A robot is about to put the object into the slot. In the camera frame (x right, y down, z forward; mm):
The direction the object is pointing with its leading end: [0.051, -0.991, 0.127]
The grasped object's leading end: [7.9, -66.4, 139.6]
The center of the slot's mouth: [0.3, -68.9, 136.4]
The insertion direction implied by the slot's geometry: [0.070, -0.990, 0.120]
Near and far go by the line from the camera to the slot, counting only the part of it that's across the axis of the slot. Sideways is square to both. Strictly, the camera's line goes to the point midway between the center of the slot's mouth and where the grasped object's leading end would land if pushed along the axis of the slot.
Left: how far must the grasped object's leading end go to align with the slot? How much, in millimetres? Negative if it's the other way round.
+7.8
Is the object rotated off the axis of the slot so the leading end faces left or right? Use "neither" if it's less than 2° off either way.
neither
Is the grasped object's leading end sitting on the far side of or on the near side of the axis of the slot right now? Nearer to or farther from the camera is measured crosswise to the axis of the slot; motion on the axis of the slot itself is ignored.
far side
